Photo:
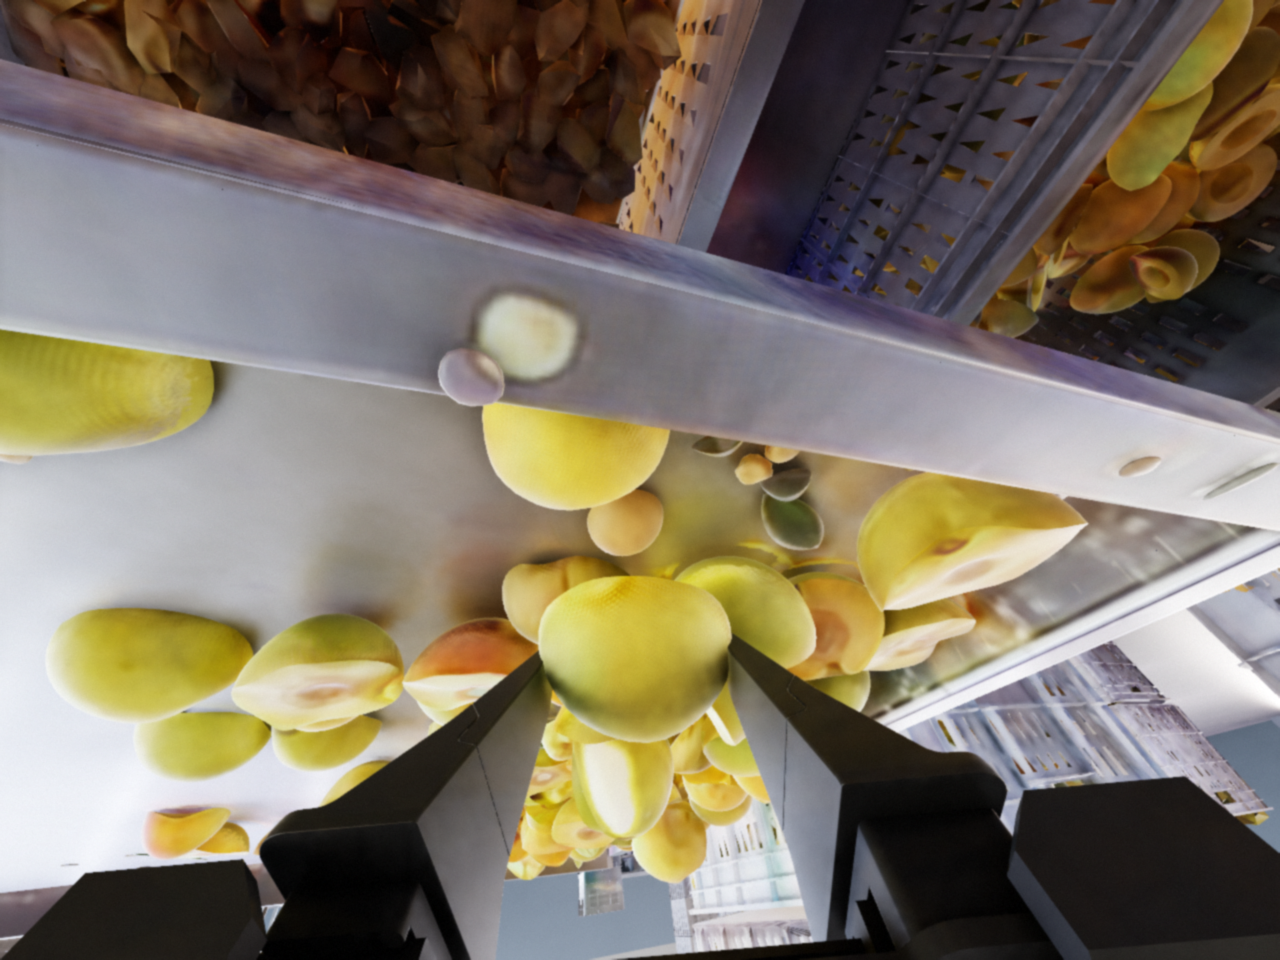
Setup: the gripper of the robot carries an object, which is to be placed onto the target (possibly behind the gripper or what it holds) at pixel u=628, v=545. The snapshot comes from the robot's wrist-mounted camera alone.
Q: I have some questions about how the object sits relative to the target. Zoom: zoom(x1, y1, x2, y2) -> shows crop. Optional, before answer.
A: zoom(470, 490, 810, 830)
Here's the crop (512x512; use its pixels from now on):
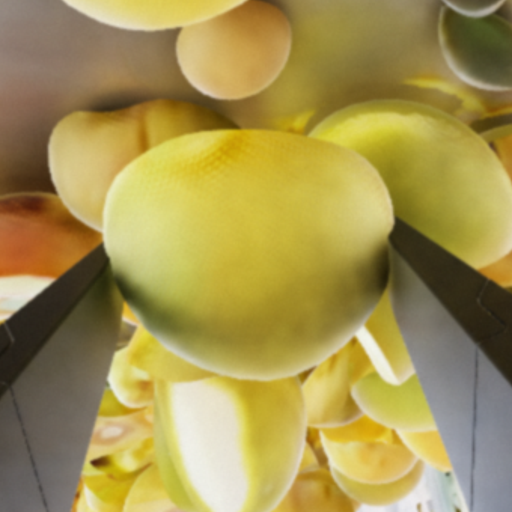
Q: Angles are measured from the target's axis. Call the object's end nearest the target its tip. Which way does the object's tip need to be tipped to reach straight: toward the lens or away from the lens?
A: Toward the lens, by 16°.
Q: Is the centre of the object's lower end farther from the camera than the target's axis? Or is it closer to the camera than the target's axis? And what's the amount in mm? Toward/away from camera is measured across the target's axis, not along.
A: 6.8 mm farther
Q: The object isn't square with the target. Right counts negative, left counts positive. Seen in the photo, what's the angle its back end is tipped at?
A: 3°
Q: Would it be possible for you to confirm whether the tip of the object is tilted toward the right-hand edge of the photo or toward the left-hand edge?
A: It is tilted toward the right-hand edge.
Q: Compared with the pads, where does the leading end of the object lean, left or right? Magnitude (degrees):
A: 0°
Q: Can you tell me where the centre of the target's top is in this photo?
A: (238, 84)
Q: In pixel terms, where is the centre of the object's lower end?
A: (247, 221)
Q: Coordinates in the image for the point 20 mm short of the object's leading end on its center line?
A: (250, 302)
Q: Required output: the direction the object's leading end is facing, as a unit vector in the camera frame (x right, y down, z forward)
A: [-0.05, -0.50, 0.86]
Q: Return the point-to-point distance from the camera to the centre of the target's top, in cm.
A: 16.9 cm
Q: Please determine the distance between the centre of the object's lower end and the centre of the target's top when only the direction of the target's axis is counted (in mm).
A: 32.8
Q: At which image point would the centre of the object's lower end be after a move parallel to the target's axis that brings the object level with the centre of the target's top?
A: (233, 100)
